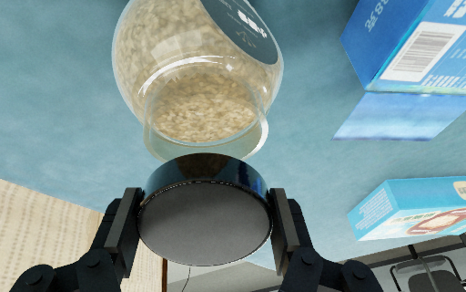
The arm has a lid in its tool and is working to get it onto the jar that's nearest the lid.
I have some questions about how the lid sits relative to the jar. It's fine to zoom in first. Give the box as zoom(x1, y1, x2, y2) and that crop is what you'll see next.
zoom(130, 10, 390, 270)
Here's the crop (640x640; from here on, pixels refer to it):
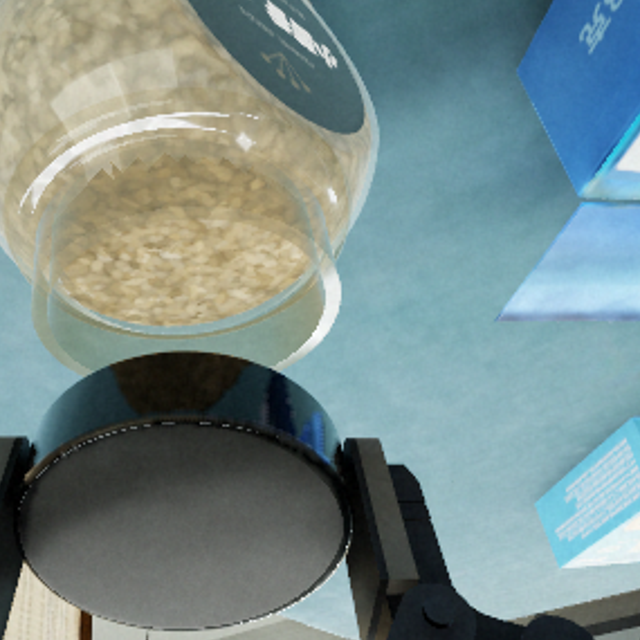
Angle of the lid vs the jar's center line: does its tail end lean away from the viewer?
No
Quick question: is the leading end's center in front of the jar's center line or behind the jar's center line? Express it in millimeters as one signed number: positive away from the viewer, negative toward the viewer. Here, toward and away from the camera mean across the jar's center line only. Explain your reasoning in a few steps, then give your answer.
Leading end at [189, 469], jar at [190, 317]
Gap along the axis ≈ 20.0 mm
Pushed straight on, it lands at [183, 390]
Its miss has a component of 72.2 px away from the viewer
Scale that way ≈ 2.58 px/mm
Offset = 72.2 / 2.58 = 28.0 mm
So: 28.0
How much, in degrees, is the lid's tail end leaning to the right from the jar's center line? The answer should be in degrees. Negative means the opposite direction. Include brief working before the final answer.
Leading end at [189, 469]
10 mm back along its center line: [187, 506]
If it were straight, that would be at [192, 513]
The difference has a component of 4.0 px to the left
At about 4.87 px/mm, that's 4.0 / 4.87 = 0.8 mm
Its tail end leans asin(0.8 / 10) = 5° that way, so its leading end points to the right
So: -5
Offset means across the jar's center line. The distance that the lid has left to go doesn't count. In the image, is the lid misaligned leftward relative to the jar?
Yes
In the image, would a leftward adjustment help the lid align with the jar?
No
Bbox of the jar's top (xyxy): [33, 207, 340, 395]
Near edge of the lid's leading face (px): [183, 348]
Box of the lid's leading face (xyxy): [31, 349, 342, 562]
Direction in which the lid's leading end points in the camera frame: [-0.04, -0.60, 0.80]
